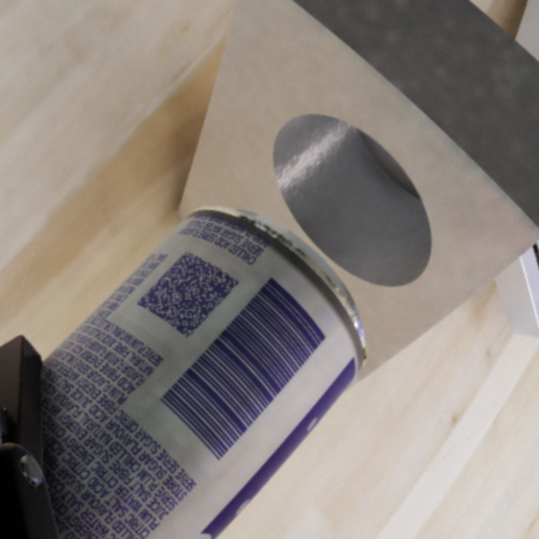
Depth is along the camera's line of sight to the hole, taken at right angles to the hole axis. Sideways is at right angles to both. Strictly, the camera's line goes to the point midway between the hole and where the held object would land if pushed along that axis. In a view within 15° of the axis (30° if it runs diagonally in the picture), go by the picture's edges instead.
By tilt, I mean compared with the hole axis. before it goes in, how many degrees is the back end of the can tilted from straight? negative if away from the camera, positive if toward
-4°
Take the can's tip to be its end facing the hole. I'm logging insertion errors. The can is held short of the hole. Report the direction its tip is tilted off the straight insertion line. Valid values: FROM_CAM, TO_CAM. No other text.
TO_CAM
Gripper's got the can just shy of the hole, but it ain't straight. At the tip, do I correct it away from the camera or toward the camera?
Away
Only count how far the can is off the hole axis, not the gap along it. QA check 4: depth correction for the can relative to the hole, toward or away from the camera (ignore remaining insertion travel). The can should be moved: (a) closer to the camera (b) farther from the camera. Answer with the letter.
b
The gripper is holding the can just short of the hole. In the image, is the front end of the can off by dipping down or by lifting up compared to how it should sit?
up
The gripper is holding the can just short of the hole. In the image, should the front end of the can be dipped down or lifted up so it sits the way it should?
down
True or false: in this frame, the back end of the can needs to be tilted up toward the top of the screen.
True
